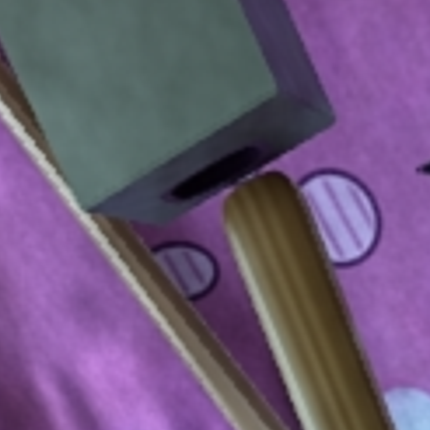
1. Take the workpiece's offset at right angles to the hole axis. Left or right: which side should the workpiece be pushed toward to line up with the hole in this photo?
left
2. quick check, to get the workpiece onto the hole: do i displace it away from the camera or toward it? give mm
toward the camera, 5.0 mm
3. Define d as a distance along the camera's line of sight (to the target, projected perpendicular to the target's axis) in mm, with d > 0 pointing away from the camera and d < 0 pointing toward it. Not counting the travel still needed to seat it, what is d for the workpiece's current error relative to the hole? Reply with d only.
5.0
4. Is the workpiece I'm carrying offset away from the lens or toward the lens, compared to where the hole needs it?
It's offset away from the lens.
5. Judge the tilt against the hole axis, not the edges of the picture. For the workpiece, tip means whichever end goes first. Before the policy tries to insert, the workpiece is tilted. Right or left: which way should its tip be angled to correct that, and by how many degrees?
Left, 3.0 degrees
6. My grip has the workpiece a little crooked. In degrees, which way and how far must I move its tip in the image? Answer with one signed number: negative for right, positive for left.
3.0°
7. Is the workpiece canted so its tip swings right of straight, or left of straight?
Right
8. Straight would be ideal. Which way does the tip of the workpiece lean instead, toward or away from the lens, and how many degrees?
Away from the lens, 7.7°
